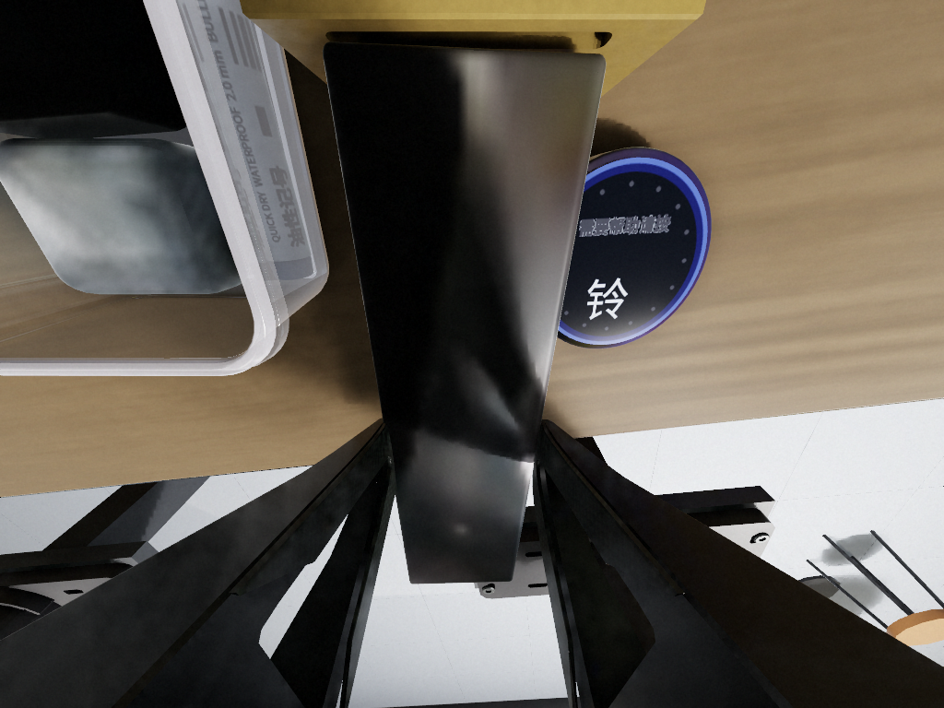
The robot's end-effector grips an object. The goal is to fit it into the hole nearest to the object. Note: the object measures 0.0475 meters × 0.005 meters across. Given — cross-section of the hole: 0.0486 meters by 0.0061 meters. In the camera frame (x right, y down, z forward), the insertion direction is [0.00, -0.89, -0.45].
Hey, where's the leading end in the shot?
(467, 50)
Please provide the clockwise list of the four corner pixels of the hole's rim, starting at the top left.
(321, 31), (616, 31), (601, 49), (336, 48)
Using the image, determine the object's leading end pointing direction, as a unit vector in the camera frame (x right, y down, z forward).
[0.02, -0.87, -0.49]
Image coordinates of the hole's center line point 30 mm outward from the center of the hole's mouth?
(470, 227)
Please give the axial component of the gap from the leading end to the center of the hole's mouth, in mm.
2.3
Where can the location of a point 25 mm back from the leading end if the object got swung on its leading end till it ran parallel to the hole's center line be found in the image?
(468, 214)
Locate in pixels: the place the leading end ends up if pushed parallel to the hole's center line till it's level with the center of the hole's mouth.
(466, 31)
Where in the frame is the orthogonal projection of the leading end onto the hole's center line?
(469, 58)
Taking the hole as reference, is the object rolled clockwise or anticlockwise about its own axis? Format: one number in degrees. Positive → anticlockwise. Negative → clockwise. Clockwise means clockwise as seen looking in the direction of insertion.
-2
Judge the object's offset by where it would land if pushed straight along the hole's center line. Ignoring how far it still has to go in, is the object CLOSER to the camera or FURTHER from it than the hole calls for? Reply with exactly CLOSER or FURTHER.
CLOSER
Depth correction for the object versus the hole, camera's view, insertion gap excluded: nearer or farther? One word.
farther
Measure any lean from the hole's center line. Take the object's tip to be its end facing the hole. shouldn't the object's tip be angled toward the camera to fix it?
no
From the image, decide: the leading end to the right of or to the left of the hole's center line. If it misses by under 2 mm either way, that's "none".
none
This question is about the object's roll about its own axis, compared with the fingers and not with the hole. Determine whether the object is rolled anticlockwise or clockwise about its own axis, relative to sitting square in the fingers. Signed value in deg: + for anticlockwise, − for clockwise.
-1
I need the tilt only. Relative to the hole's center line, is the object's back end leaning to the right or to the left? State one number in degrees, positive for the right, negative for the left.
-1
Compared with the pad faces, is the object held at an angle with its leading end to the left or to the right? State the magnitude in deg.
0°
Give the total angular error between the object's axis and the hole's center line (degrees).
3
